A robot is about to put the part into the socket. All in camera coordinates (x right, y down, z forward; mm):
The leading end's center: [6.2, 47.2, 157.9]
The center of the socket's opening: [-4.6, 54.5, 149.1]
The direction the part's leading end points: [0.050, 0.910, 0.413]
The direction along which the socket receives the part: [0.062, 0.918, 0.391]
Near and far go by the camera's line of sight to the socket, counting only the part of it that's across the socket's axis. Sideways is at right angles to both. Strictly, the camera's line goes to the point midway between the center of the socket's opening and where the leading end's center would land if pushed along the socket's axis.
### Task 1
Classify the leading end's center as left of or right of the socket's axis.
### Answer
right
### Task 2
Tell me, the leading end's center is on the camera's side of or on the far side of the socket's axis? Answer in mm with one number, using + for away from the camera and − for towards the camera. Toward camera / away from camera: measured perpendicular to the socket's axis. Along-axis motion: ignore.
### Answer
10.4
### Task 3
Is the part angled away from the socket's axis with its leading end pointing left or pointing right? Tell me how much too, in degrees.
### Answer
left, 1°
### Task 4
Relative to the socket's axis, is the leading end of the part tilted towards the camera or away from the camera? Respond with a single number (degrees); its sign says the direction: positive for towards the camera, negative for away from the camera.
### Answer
-1
